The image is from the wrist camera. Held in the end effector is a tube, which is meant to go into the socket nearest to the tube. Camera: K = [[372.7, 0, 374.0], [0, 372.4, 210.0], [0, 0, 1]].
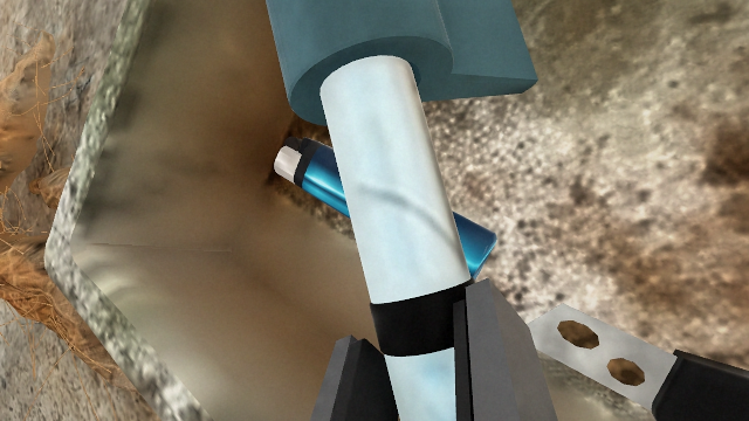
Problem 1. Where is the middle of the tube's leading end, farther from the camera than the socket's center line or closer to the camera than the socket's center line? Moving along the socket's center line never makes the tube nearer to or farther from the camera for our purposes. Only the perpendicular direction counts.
Closer

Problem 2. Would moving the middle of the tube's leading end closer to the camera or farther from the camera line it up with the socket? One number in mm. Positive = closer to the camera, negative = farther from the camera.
-5.8

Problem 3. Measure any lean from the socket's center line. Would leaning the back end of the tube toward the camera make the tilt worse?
No

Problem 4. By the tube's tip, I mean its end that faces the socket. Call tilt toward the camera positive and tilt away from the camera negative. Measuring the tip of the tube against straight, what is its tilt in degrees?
+2°

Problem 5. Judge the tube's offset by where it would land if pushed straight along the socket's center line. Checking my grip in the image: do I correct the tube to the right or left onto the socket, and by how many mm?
Right, 1.0 mm

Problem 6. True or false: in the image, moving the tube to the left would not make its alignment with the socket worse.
False
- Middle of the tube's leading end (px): (365, 82)
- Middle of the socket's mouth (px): (372, 90)
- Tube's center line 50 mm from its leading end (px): (432, 331)
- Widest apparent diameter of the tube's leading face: 95 px
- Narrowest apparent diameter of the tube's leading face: 44 px
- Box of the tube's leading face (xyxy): [319, 54, 411, 104]
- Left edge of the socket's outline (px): (324, 104)
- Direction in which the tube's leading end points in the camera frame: [-0.25, -0.96, 0.12]

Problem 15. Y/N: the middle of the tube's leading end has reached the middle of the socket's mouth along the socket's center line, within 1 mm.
Yes
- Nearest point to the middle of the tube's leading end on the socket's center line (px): (373, 93)
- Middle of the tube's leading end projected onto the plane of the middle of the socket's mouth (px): (364, 78)
